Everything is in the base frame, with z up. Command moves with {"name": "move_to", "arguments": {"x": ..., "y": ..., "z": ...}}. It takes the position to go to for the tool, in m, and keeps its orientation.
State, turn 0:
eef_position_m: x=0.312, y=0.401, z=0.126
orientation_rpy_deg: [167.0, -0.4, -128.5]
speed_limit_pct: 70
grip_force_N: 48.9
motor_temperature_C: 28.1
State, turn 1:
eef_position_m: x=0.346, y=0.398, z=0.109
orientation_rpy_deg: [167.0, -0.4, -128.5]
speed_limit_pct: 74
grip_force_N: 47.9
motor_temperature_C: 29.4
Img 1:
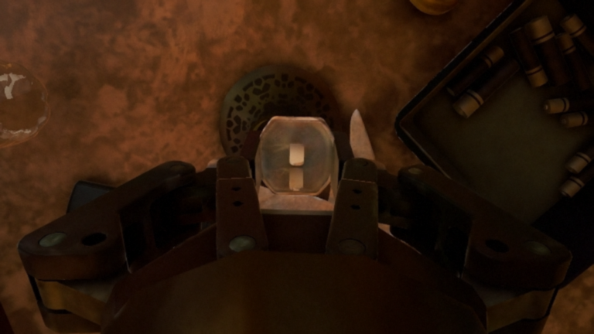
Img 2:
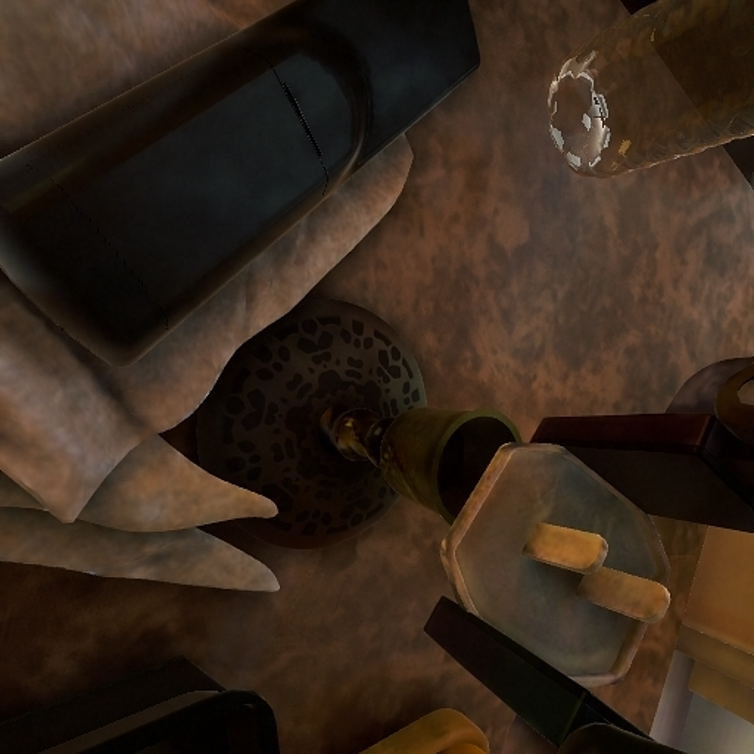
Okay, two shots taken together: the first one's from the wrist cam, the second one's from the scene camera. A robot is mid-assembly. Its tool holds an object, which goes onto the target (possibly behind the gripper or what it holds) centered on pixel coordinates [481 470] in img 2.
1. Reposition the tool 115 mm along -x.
{"name": "move_to", "arguments": {"x": 0.231, "y": 0.398, "z": 0.109}}
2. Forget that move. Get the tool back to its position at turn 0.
{"name": "move_to", "arguments": {"x": 0.312, "y": 0.401, "z": 0.126}}
